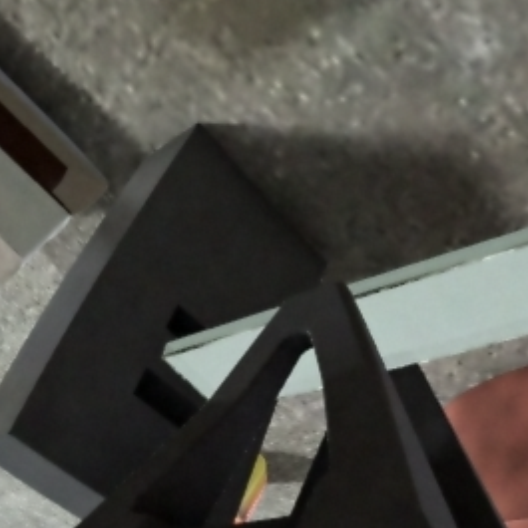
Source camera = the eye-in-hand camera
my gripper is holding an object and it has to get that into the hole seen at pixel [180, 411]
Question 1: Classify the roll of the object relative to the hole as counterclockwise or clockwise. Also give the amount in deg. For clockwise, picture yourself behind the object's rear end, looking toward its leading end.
2.4° counterclockwise
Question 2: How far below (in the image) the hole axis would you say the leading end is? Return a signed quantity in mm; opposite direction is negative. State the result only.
-7.3
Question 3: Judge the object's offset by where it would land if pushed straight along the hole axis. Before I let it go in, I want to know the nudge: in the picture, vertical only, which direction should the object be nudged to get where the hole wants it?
Down
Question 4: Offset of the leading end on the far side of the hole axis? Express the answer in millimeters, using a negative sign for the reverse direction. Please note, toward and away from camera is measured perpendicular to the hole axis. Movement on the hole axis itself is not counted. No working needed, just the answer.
2.5
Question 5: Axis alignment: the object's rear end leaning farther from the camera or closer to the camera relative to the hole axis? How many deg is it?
13.1° farther
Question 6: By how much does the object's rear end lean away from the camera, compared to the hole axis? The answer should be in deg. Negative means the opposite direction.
13.1
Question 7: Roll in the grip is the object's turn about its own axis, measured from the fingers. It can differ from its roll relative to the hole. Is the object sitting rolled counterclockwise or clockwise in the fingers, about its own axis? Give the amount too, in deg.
0.8° counterclockwise
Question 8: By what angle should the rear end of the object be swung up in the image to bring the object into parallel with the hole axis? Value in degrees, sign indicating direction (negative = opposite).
-0.9
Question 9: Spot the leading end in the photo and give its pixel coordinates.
[194, 379]
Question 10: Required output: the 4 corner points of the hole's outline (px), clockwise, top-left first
[146, 366], [223, 427], [213, 454], [132, 393]
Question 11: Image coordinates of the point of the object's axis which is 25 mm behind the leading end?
[275, 356]
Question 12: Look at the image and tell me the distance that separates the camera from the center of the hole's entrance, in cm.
17.8 cm
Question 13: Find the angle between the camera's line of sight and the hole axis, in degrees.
37.7
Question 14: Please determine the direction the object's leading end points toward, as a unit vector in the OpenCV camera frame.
[-0.87, 0.27, 0.41]
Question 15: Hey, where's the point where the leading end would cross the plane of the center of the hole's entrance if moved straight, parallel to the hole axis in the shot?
[181, 382]
